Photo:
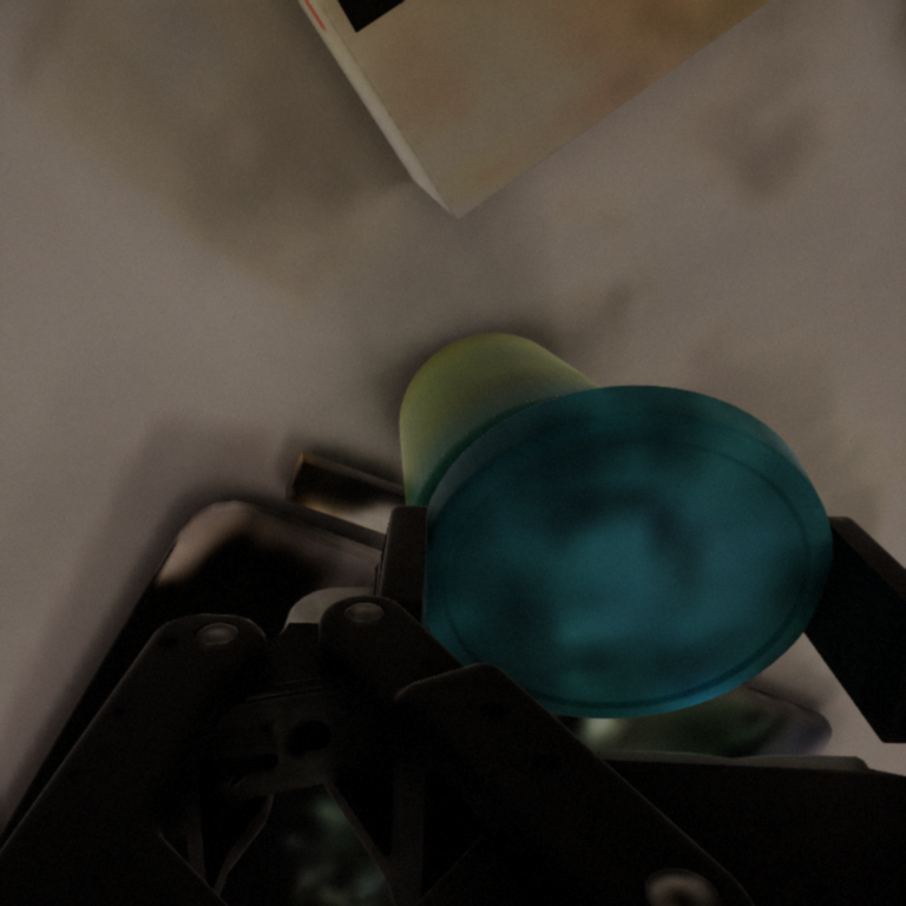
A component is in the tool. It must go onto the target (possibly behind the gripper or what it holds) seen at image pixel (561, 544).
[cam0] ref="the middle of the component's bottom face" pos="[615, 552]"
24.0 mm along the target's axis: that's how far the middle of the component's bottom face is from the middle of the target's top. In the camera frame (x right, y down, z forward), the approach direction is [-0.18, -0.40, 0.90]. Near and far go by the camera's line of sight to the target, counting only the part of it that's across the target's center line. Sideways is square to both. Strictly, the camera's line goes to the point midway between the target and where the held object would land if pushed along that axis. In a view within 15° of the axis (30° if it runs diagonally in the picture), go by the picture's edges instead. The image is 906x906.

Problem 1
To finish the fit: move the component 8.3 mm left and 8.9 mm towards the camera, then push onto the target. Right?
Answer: Not yet. That move goes the wrong way. Tilt the component's back end 15.0° right and 3.9° towards the camera, pivoting on its leading end. Shift the component 8.3 mm left and 8.9 mm away from the camera. Then push it straight on.
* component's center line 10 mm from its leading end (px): [623, 590]
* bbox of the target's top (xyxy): [407, 400, 708, 672]
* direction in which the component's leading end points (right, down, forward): [0.01, -0.57, 0.82]
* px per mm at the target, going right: 4.7
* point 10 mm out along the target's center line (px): [575, 569]
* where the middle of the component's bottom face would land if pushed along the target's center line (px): [576, 494]
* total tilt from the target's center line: 15.5°
